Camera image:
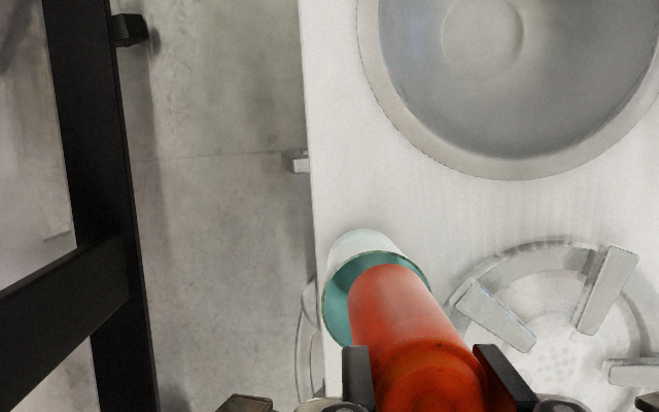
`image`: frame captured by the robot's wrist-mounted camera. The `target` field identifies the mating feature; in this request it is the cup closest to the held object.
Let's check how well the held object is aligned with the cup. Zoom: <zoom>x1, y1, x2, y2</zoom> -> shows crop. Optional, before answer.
<zoom>220, 172, 460, 412</zoom>
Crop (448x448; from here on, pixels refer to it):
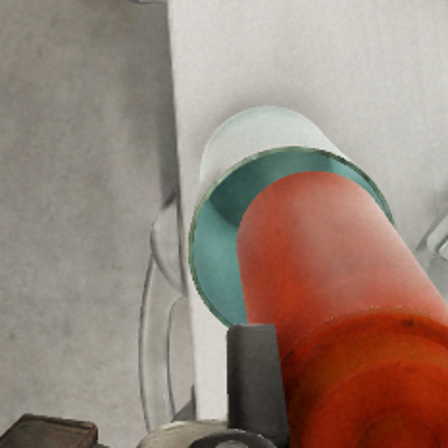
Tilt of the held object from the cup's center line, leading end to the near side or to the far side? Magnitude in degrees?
Far side, 1°
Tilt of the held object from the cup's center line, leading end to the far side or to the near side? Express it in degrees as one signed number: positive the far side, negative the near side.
1
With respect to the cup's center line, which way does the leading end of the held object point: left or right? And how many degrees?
0°
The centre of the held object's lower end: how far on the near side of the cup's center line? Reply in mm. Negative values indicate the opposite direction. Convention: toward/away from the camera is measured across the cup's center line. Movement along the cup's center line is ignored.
0
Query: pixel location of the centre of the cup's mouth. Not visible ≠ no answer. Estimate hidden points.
(292, 249)
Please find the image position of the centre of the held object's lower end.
(312, 243)
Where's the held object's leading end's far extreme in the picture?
(336, 312)
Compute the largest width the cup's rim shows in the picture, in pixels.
200 px
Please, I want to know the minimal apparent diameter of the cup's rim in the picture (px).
190 px
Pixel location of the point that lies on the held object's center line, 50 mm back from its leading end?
(348, 333)
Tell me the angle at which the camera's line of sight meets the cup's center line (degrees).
20°
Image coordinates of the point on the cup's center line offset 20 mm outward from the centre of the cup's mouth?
(303, 281)
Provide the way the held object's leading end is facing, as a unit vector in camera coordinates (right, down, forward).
[-0.03, -0.15, 0.99]
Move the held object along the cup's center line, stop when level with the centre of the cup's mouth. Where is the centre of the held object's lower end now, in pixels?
(311, 242)
